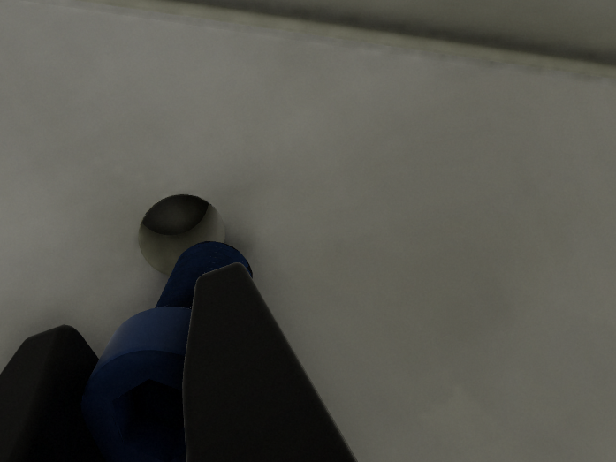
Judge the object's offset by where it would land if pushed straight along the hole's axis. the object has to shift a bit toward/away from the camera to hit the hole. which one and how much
toward, 4 mm
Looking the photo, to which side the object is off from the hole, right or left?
Right
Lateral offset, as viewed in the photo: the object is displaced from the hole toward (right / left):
Right
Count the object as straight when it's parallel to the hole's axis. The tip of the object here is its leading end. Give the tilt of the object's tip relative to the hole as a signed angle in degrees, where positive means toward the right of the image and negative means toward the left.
+16°
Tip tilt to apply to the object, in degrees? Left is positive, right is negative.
+16°
